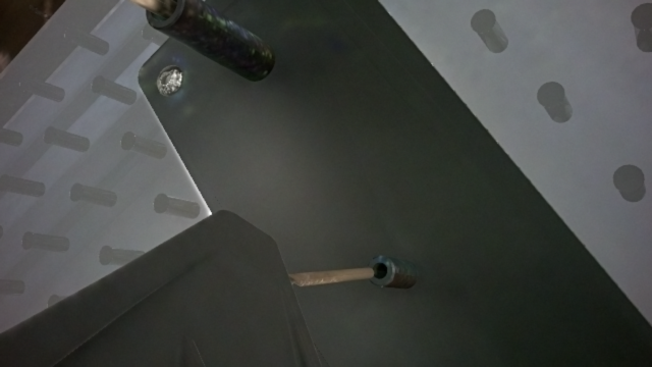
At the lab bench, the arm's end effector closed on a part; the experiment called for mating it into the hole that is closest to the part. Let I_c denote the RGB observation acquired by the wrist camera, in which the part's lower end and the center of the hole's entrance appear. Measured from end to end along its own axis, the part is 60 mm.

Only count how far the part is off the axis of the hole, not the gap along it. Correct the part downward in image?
No
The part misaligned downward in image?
Yes
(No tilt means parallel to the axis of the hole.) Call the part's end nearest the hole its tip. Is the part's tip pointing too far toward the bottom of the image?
No
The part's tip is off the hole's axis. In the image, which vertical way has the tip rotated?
Up
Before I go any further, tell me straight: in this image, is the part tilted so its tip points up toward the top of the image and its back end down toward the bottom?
Yes
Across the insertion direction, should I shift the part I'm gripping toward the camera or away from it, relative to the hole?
I should shift it toward the camera.
